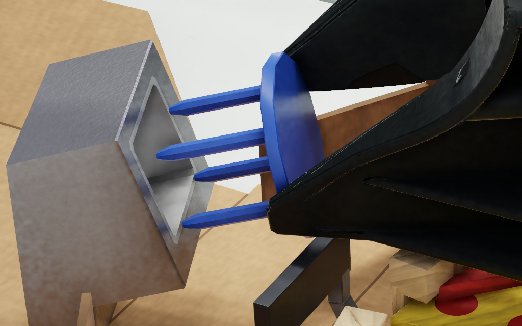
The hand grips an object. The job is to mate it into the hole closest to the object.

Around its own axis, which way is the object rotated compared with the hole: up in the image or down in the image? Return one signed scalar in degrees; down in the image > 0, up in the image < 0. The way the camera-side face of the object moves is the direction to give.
-1
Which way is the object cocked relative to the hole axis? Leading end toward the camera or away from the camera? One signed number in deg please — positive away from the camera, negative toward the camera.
-3
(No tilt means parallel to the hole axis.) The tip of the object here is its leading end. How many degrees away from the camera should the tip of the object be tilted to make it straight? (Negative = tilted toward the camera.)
3°
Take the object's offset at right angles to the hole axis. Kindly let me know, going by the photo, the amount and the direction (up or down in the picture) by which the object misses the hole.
Down, 2.9 mm
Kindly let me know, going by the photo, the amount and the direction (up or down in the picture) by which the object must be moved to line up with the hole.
Up, 2.9 mm
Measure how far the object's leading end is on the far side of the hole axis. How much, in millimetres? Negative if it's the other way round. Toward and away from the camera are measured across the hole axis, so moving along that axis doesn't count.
3.8
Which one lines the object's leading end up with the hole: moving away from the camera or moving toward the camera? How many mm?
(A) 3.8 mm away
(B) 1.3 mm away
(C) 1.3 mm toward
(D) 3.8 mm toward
D
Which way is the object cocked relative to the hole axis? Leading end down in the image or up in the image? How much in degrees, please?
up, 2°
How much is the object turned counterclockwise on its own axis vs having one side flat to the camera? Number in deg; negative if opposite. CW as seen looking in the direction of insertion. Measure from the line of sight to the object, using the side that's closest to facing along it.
31
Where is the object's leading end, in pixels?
(176, 167)
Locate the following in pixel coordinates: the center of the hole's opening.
(164, 159)
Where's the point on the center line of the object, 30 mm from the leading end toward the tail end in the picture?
(274, 148)
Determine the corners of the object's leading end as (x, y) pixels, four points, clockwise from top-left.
(168, 104), (196, 178), (183, 231), (154, 155)
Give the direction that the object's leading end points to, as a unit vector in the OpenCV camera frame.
[-0.95, 0.18, 0.25]
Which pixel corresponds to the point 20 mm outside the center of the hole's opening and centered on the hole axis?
(228, 145)
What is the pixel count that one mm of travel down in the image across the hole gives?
3.5
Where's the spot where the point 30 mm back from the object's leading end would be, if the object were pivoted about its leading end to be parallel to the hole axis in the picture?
(272, 146)
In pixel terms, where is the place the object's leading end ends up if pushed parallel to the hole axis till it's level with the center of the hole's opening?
(171, 168)
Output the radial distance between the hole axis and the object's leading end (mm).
4.8 mm
